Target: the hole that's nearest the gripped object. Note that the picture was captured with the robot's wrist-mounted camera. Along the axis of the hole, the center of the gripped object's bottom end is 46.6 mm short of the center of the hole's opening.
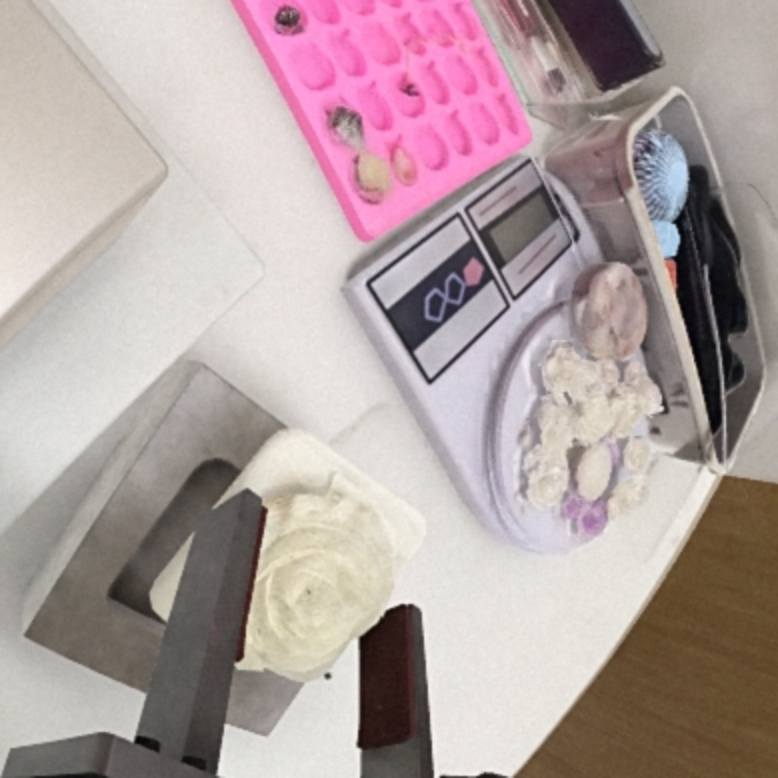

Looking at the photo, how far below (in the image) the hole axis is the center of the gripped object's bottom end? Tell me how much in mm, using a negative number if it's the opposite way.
-19
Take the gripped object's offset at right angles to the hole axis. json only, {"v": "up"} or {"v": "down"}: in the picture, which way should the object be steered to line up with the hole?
{"v": "down"}
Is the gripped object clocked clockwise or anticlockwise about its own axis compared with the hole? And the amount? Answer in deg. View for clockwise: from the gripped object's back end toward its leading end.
clockwise, 1°
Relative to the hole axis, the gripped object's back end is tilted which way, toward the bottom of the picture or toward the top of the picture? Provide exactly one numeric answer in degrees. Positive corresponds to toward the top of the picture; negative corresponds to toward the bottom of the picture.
-3
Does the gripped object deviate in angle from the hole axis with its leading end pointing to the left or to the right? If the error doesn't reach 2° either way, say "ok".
right
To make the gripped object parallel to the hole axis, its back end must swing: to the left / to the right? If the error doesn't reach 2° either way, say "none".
right
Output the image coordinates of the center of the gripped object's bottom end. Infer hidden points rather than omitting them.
(295, 562)
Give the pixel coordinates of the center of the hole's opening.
(225, 569)
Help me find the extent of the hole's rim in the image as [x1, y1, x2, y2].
[97, 441, 340, 675]
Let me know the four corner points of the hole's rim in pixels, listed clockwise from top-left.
(204, 441), (340, 532), (247, 675), (97, 605)
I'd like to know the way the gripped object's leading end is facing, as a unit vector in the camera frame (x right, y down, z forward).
[-0.43, -0.09, 0.90]
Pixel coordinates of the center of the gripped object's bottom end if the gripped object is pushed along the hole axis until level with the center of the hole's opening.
(236, 516)
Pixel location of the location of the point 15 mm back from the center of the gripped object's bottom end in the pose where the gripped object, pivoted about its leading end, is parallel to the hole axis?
(321, 581)
